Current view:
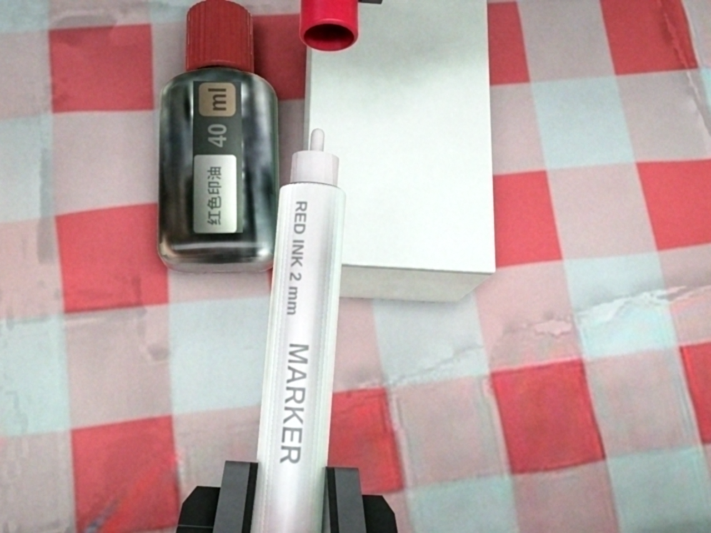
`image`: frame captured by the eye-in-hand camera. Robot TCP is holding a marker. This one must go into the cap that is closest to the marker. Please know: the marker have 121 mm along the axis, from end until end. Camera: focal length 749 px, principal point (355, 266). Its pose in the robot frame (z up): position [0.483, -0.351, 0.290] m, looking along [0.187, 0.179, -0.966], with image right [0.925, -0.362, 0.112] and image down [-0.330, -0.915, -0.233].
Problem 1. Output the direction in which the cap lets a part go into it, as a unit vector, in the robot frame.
[0.37, 0.93, 0.00]

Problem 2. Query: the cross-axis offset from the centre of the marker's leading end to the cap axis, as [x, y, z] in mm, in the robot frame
[2.2, -0.9, -2.8]

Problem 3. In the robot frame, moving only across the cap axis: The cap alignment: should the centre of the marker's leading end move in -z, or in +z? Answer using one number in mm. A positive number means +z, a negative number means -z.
-2.8

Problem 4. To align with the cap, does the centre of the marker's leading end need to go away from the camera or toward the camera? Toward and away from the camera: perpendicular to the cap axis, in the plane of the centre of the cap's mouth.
away

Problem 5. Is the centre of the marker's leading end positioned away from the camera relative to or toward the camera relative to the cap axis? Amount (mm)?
toward, 2.9 mm

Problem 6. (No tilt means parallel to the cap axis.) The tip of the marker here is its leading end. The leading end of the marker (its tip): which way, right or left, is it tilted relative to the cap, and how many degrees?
Right, 3.6°

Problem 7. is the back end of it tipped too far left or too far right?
left

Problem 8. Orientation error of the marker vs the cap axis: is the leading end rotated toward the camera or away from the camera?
toward

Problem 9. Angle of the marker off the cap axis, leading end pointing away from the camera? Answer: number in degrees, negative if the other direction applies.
-4.7

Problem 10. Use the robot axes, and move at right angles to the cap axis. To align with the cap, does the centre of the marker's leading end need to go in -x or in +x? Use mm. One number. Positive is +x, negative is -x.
2.2
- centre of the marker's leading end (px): (318, 128)
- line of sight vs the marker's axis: 70.8°
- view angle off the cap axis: 59.5°
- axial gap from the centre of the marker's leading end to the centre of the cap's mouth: 24.5 mm
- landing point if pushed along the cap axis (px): (319, 30)
